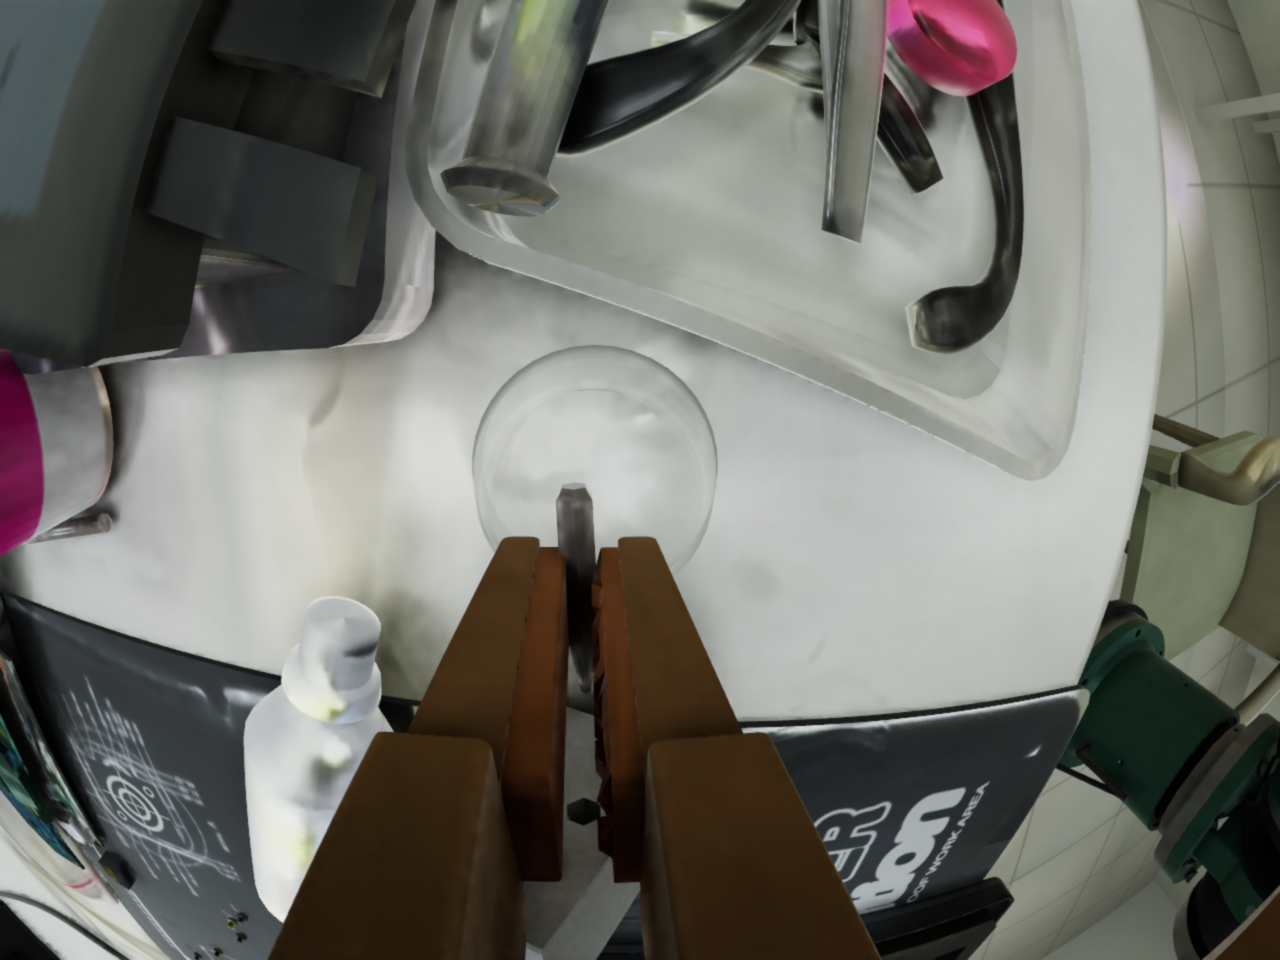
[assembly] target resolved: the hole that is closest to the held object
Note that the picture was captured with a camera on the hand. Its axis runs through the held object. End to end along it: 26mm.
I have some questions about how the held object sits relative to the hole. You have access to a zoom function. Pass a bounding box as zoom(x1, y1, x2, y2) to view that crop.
zoom(380, 350, 890, 860)
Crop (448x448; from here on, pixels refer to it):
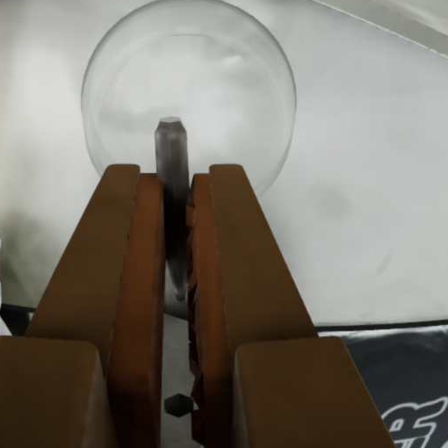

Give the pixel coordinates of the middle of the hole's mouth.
x=178, y=405

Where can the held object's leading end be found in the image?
x=181, y=298

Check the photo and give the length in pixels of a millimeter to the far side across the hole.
4.3

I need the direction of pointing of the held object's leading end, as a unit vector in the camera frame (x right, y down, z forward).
[0.01, 0.96, 0.26]

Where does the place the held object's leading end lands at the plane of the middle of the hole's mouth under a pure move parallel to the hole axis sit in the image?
x=188, y=404

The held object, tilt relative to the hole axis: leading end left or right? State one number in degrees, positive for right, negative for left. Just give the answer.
+1

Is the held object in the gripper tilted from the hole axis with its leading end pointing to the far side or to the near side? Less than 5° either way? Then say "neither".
neither

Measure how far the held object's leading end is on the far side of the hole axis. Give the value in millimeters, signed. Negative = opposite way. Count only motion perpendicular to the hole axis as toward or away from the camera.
0

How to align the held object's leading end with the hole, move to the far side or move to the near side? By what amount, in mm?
0 mm

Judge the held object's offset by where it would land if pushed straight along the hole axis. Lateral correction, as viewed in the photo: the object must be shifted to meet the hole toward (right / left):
Left

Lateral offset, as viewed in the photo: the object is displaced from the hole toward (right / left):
Right
